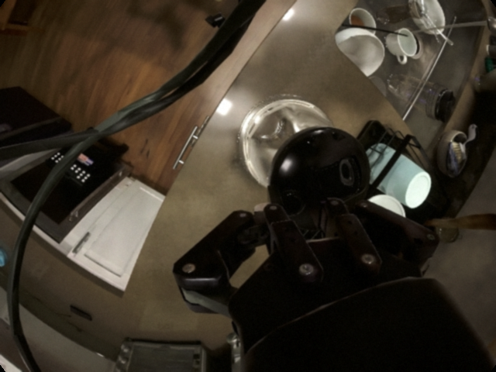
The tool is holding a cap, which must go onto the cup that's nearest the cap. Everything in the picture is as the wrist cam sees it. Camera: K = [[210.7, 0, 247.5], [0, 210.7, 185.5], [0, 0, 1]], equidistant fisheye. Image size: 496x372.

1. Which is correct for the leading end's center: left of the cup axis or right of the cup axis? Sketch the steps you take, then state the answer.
Leading end at [320, 178], cup at [296, 152]
Gap along the axis ≈ 9.9 mm
Pushed straight on, it lands at [316, 174]
Its miss has a component of 22.3 px right
Scale that way ≈ 1.01 px/mm
Offset = 22.3 / 1.01 = 22.1 mm
=> right

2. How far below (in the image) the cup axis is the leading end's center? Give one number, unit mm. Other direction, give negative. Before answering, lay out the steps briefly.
Leading end at [320, 178], cup at [296, 152]
Gap along the axis ≈ 9.9 mm
Pushed straight on, it lands at [316, 174]
Its miss has a component of 22.3 px down in the image
Scale that way ≈ 1.02 px/mm
Offset = 22.3 / 1.02 = 21.9 mm
=> 21.9

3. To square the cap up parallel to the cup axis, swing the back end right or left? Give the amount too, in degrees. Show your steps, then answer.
Leading end at [320, 178]
20 mm back along its center line: [328, 186]
If it were straight, that would be at [328, 188]
The difference has a component of 0.3 px left
At about 1.06 px/mm, that's 0.3 / 1.06 = 0.3 mm
Its back end leans asin(0.3 / 20) = 1° that way, so its leading end points right
=> right, 1°
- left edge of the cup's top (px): [247, 152]
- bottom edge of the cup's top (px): [292, 196]
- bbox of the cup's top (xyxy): [247, 103, 340, 195]
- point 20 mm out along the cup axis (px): [302, 159]
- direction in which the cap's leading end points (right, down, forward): [-0.04, -0.35, 0.94]
